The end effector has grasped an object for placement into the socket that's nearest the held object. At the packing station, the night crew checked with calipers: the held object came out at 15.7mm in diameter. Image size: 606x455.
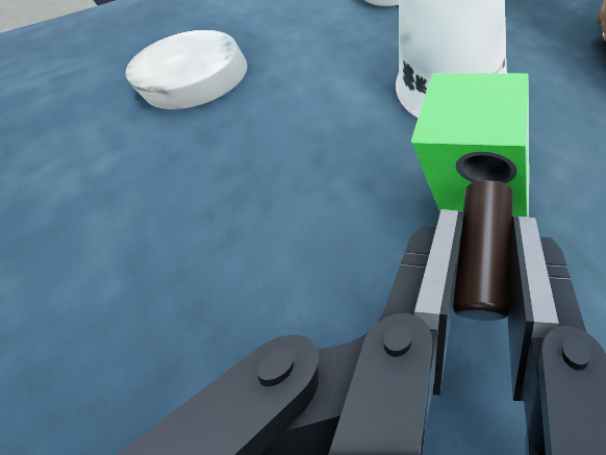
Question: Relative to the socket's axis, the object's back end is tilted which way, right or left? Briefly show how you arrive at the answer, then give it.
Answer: Leading end at [489, 191]
30 mm back along its center line: [482, 297]
If it were straight, that would be at [478, 295]
The difference has a component of 4.3 px right
At about 3.79 px/mm, that's 4.3 / 3.79 = 1.1 mm
Its back end leans asin(1.1 / 30) = 2° that way, so its leading end points left
Final answer: Right

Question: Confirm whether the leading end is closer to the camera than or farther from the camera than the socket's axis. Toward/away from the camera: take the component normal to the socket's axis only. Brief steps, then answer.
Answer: Leading end at [489, 191], socket at [486, 169]
Gap along the axis ≈ 6.9 mm
Pushed straight in, it lands at [491, 173]
Its miss has a component of 2.8 px farther from the camera
Scale that way ≈ 1.59 px/mm
Offset = 2.8 / 1.59 = 1.8 mm
Final answer: Farther

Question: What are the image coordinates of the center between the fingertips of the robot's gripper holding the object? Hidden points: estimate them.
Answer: [484, 255]

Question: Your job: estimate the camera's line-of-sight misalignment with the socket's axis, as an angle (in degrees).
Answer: 58°

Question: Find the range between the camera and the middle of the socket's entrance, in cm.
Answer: 12.0 cm

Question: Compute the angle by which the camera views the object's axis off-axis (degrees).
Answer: 63°

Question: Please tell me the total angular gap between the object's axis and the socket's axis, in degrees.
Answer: 3°
